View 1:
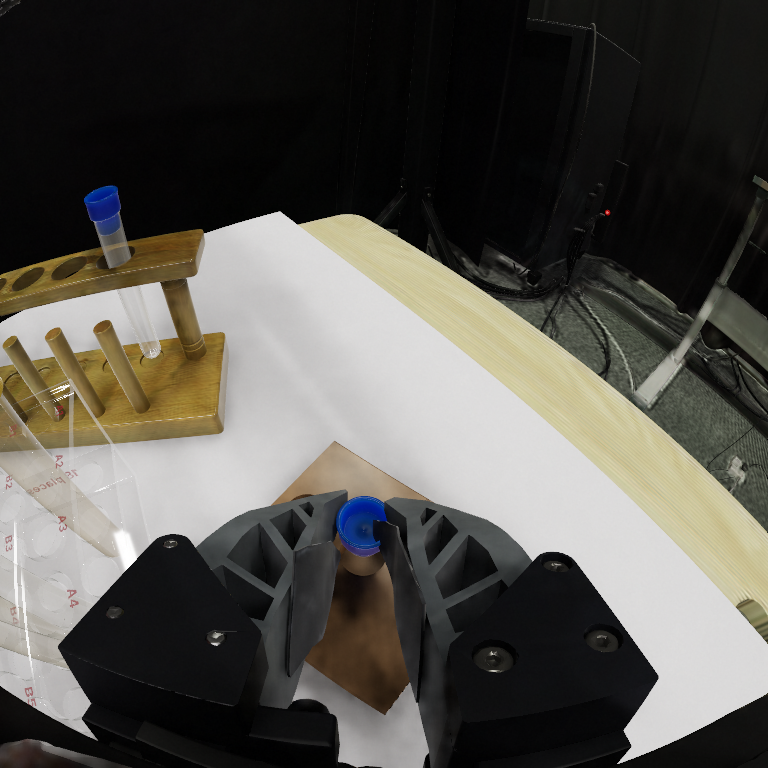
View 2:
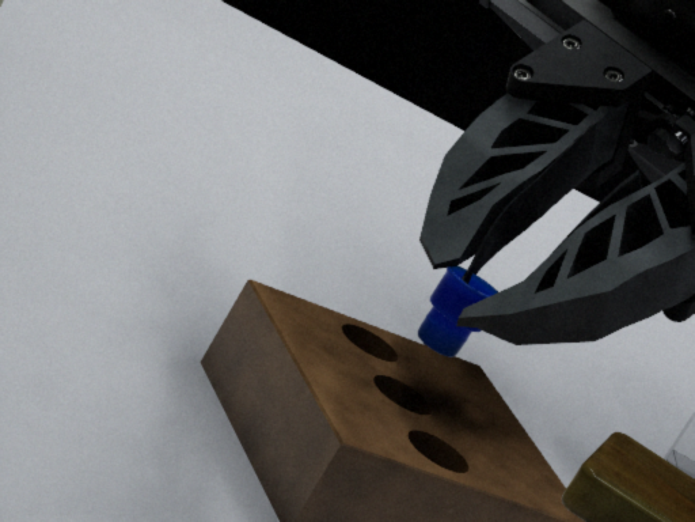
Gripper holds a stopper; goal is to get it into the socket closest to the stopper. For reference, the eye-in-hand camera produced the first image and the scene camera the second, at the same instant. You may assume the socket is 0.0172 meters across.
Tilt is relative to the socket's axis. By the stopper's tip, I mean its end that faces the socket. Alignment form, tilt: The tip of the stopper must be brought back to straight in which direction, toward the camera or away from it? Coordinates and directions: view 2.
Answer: The tip must be brought back 3° away from the camera.
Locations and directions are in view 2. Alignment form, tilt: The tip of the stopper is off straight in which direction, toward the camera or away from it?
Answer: The tip is off straight by 3° toward the camera.
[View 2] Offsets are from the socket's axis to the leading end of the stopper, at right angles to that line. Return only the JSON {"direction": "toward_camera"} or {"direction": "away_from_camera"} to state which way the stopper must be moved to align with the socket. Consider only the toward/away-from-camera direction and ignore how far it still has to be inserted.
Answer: {"direction": "toward_camera"}
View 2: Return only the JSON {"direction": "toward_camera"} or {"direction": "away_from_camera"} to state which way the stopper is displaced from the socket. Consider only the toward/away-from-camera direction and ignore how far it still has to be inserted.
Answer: {"direction": "away_from_camera"}
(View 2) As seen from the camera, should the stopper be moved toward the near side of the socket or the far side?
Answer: near
